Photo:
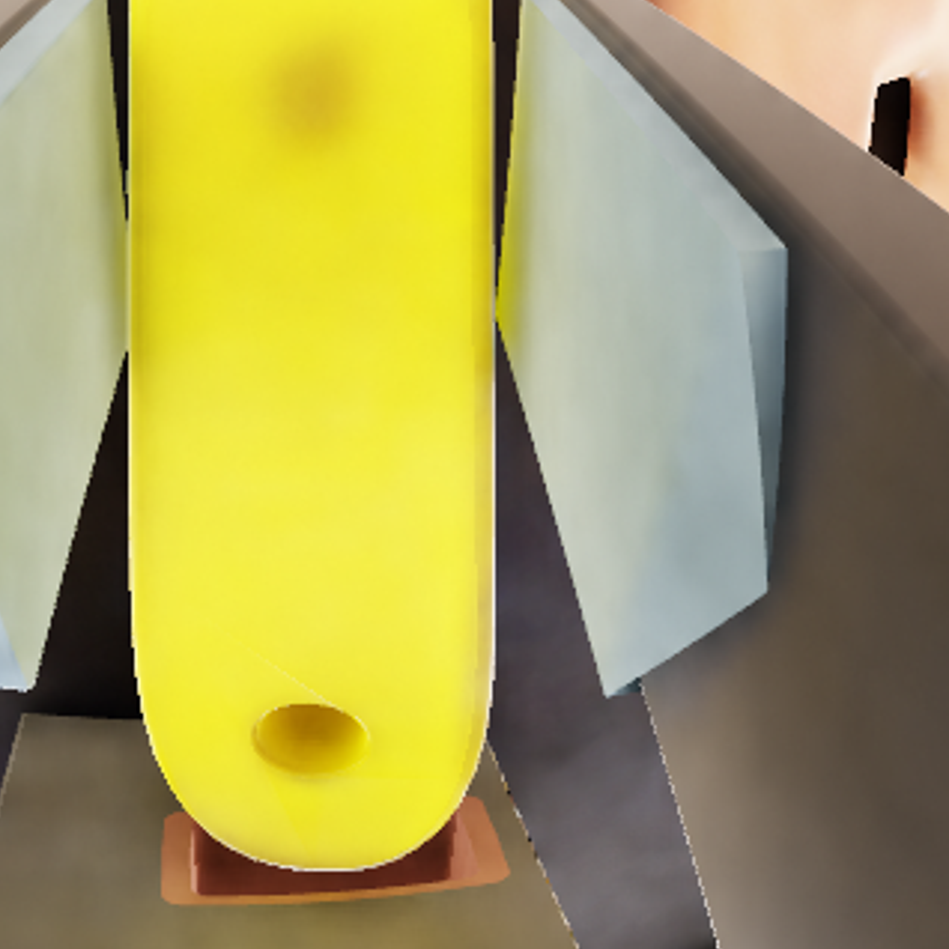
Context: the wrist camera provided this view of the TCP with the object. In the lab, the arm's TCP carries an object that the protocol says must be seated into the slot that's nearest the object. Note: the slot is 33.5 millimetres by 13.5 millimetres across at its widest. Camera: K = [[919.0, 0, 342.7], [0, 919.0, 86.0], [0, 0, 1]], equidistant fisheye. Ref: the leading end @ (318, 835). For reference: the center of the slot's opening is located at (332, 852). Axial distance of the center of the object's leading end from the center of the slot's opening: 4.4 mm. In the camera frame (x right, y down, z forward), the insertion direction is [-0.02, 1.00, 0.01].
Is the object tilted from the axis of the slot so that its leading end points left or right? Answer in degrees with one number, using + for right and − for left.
1

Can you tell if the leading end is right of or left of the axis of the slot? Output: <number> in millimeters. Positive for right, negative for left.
-1.6

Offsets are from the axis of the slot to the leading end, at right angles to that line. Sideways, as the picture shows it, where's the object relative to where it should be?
Too far left

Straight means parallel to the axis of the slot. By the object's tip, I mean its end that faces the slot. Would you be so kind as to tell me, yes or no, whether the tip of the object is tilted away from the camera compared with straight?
Yes

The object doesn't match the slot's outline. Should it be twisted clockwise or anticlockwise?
anticlockwise

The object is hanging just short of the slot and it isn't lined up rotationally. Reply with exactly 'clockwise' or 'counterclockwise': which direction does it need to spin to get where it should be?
counterclockwise

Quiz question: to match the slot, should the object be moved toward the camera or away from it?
Away from it

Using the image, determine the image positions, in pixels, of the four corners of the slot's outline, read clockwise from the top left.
(190, 819), (456, 804), (482, 876), (190, 896)

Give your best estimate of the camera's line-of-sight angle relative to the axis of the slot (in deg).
42

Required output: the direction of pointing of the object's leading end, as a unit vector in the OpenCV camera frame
[-0.01, 0.99, 0.13]

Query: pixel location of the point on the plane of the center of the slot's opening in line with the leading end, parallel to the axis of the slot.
(317, 857)

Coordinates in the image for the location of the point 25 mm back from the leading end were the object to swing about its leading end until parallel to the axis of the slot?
(320, 681)

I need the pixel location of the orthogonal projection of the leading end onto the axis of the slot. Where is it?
(332, 830)
